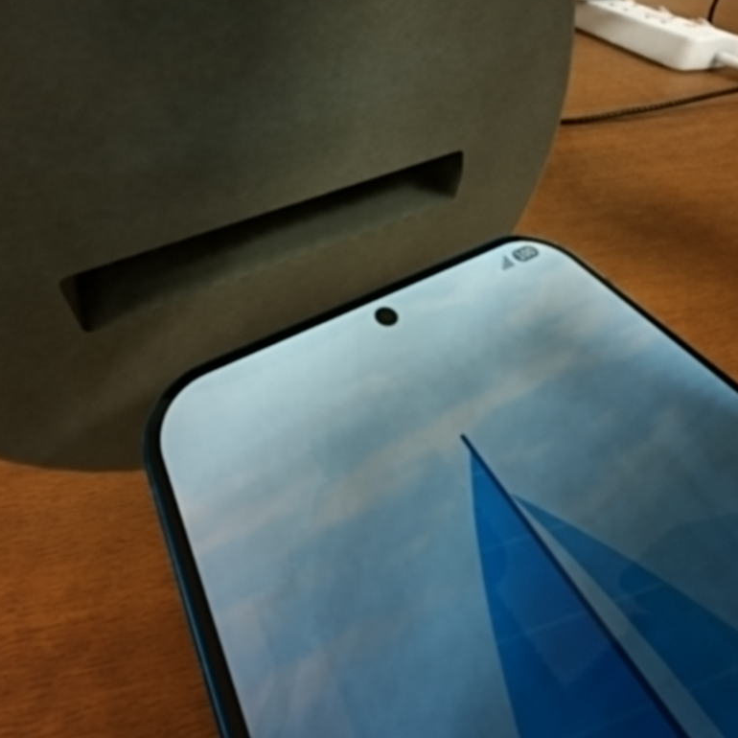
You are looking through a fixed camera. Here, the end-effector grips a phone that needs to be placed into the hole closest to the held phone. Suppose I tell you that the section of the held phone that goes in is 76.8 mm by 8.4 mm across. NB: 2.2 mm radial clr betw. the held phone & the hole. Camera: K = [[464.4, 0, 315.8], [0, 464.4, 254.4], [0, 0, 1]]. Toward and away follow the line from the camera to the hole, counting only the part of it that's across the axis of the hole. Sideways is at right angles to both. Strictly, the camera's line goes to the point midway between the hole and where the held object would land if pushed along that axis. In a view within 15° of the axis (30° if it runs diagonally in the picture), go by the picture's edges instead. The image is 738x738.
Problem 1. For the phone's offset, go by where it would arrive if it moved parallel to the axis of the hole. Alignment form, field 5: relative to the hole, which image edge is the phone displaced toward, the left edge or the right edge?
Right edge
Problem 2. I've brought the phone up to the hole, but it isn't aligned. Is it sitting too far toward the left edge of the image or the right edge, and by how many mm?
The right edge, 1.4 mm
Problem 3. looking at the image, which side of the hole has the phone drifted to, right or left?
right
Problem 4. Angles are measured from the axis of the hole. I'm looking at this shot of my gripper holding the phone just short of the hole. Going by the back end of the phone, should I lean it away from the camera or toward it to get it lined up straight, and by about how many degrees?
Toward the camera, 6°
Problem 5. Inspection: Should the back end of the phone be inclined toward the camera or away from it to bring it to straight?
The back end should be inclined 6° toward the camera.
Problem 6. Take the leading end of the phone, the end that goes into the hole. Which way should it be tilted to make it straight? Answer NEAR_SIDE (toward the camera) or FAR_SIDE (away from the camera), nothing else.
FAR_SIDE
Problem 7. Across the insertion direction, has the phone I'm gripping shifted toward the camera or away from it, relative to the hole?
It has shifted away from the camera.
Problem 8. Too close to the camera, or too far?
Too far.
